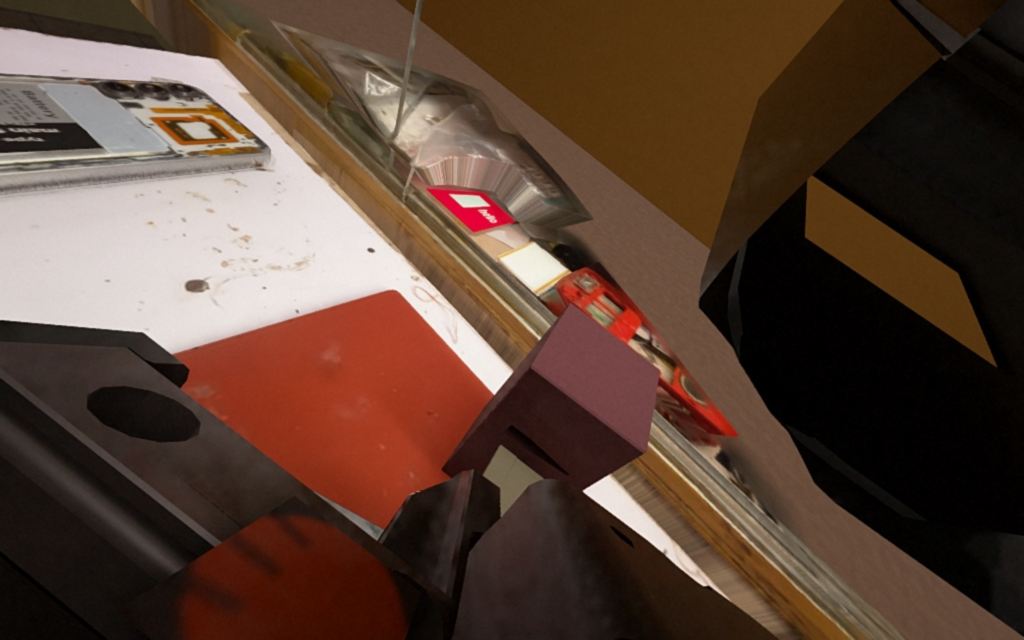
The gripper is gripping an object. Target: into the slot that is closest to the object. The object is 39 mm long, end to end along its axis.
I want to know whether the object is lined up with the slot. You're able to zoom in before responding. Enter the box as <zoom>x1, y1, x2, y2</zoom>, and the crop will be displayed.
<zoom>470, 410, 610, 550</zoom>
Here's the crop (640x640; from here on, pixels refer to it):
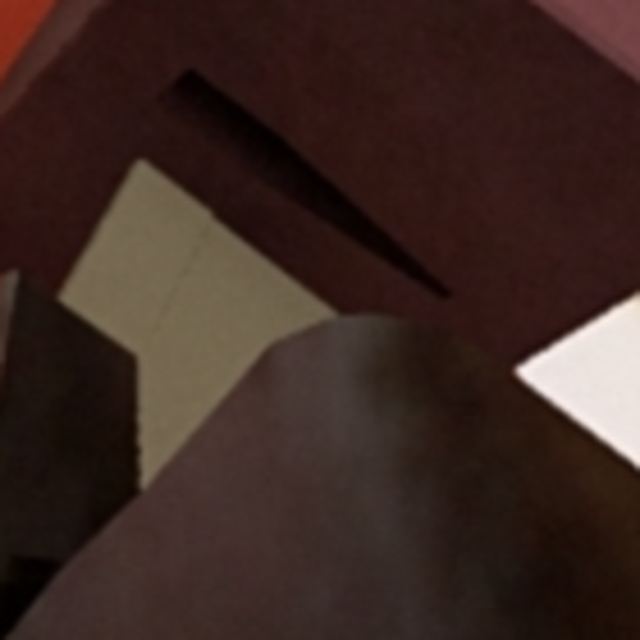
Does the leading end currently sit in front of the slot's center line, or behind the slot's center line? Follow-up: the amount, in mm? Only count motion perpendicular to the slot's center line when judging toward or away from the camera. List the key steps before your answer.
Leading end at [248, 246], slot at [309, 190]
Gap along the axis ≈ 1.5 mm
Pushed straight in, it lands at [256, 230]
Its miss has a component of 60.6 px away from the viewer
Scale that way ≈ 8.86 px/mm
Offset = 60.6 / 8.86 = 6.8 mm
So: behind, 6.8 mm
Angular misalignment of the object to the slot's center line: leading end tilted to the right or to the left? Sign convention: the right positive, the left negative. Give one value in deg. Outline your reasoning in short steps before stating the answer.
Leading end at [248, 246]
10 mm back along its center line: [191, 367]
If it were straight, that would be at [190, 368]
The difference has a component of 0.6 px to the right
At about 15.79 px/mm, that's 0.6 / 15.79 = 0.0 mm
Its back end leans asin(0.0 / 10) = 0° that way
So: 0
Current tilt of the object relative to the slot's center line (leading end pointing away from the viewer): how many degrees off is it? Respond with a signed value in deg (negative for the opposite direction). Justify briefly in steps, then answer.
If it were straight, the object would be seen about 56° from end-on
It's seen about 55° from end-on
Its back end leans 56 - 55 = 1° toward the viewer, so its leading end points away from the viewer
So: 1
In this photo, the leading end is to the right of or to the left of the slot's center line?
left
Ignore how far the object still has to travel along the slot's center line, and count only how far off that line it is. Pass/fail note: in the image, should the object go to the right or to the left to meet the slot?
To the right
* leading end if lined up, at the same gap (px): [301, 207]
